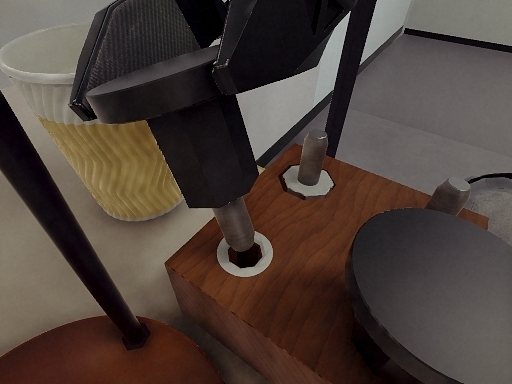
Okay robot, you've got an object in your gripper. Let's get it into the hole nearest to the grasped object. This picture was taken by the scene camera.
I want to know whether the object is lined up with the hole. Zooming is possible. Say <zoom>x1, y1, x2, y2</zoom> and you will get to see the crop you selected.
<zoom>150, 120, 340, 310</zoom>
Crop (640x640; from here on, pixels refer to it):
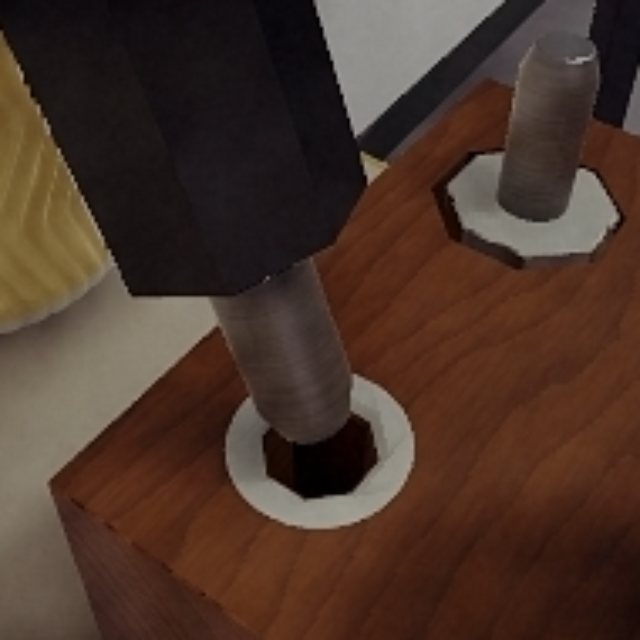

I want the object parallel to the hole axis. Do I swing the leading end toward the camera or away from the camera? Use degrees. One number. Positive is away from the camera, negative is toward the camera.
11

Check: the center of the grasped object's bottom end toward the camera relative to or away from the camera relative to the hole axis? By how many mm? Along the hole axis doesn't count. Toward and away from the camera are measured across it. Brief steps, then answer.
Leading end at (315, 418), hole at (319, 443)
Gap along the axis ≈ 6.8 mm
Pushed straight in, it lands at (315, 457)
Its miss has a component of 14.2 px toward the camera
Scale that way ≈ 7.99 px/mm
Offset = 14.2 / 7.99 = 1.8 mm
Final answer: 1.8 mm toward

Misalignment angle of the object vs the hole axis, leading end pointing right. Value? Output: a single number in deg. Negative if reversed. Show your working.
Leading end at (315, 418)
30 mm back along its center line: (214, 161)
If it were straight, that would be at (313, 188)
The difference has a component of 102.8 px left
At about 12.37 px/mm, that's 102.8 / 12.37 = 8.3 mm
Its back end leans asin(8.3 / 30) = 16° that way, so its leading end points right
Final answer: 16

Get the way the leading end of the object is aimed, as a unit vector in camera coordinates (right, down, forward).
[0.26, 0.81, 0.52]

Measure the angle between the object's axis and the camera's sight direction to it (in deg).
49

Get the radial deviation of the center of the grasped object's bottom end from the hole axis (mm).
1.8
